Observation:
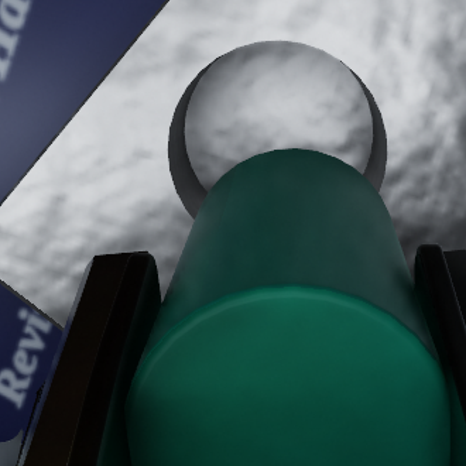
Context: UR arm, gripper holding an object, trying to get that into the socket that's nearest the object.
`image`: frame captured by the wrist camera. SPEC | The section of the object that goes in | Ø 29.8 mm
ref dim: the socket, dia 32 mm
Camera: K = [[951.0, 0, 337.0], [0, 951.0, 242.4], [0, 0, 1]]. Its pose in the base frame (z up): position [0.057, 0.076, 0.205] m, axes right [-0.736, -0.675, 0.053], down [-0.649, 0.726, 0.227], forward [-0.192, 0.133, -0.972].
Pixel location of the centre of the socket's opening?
(278, 152)
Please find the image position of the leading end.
(293, 246)
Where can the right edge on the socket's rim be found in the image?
(387, 151)
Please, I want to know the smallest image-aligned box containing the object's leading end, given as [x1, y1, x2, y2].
[193, 147, 393, 338]
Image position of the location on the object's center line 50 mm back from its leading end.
(290, 397)
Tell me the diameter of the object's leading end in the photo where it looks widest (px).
201 px
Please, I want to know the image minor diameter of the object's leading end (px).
190 px
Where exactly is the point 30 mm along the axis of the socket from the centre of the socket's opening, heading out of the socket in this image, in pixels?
(276, 187)
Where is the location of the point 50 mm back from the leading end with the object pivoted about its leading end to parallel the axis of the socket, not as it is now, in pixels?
(298, 365)
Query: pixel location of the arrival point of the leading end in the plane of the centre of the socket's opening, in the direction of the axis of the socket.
(293, 244)
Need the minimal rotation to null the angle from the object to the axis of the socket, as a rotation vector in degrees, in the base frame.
[3, 2, 0]
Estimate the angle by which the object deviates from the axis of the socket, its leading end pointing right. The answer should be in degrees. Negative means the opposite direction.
+1
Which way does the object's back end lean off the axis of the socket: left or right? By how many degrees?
Left, 1°
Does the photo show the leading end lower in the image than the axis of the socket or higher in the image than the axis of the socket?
Lower
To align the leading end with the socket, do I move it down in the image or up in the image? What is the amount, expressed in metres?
Up, 0.0138 m
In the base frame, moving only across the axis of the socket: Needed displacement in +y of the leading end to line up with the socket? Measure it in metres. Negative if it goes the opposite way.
-0.0087
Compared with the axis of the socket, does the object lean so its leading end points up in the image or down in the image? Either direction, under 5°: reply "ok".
ok
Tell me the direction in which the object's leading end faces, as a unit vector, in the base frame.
[0.03, -0.06, -1.00]
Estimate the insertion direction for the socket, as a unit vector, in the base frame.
[0.00, 0.00, -1.00]
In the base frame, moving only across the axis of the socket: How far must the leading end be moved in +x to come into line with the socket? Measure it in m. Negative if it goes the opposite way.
+0.0109
